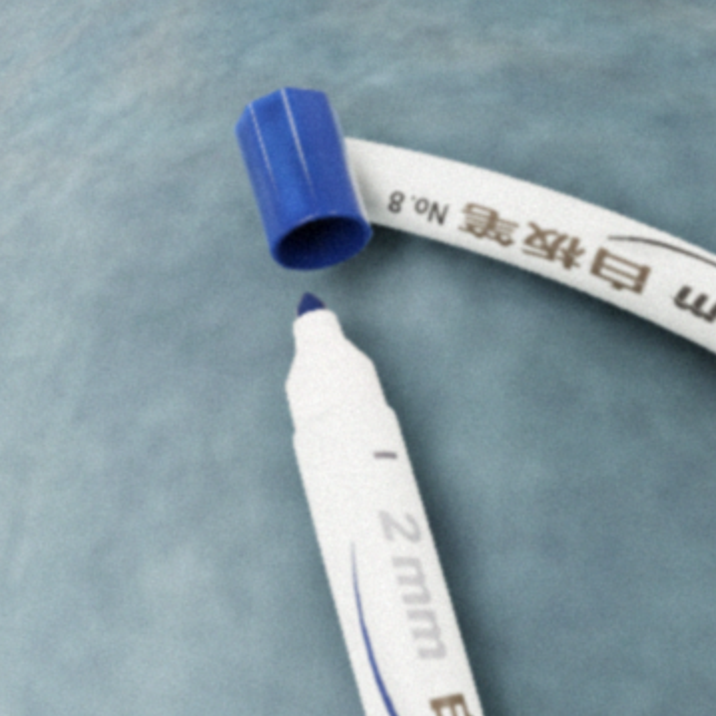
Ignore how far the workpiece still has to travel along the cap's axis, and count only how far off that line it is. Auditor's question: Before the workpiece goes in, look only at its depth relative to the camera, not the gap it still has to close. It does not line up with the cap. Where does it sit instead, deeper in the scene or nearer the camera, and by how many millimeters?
Deeper in the scene, 5.8 mm

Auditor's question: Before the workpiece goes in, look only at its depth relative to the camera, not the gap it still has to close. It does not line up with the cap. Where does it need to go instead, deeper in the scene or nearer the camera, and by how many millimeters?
Nearer the camera, 5.8 mm

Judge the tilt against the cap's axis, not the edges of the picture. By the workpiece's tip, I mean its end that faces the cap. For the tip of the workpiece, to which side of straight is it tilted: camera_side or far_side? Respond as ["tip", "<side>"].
["tip", "far_side"]

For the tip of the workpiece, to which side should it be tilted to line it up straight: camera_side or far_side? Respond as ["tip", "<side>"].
["tip", "camera_side"]

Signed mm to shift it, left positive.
-4.1 mm

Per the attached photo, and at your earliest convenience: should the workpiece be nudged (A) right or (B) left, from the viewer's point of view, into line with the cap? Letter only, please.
A
